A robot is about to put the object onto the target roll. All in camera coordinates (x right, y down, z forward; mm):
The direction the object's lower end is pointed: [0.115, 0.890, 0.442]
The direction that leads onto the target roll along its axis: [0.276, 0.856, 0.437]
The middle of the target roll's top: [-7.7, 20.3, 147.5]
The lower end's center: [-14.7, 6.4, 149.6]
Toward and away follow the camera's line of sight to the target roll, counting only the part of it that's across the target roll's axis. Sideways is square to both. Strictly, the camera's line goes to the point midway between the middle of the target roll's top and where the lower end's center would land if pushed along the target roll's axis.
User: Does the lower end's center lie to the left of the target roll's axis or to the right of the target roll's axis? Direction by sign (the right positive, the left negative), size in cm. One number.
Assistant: -0.15

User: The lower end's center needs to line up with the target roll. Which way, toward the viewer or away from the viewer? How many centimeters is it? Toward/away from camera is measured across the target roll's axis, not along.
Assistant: 0.88 cm toward

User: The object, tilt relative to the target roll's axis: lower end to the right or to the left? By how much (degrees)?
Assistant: 9 degrees left
